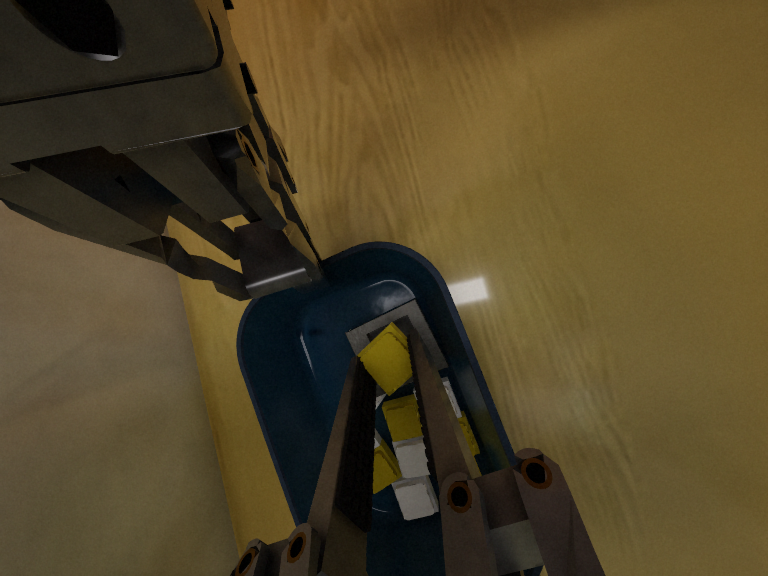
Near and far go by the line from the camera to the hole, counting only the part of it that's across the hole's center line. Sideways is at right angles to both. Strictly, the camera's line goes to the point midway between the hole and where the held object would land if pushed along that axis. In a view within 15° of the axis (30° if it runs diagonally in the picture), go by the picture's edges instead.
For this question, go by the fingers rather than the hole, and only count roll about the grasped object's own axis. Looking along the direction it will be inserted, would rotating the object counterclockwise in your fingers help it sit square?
No
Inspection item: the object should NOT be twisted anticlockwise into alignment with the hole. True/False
True
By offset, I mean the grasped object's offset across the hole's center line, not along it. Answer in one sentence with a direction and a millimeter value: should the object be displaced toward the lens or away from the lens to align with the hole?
It should be displaced 1.7 mm away from the lens.
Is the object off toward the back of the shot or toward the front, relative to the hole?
Toward the front
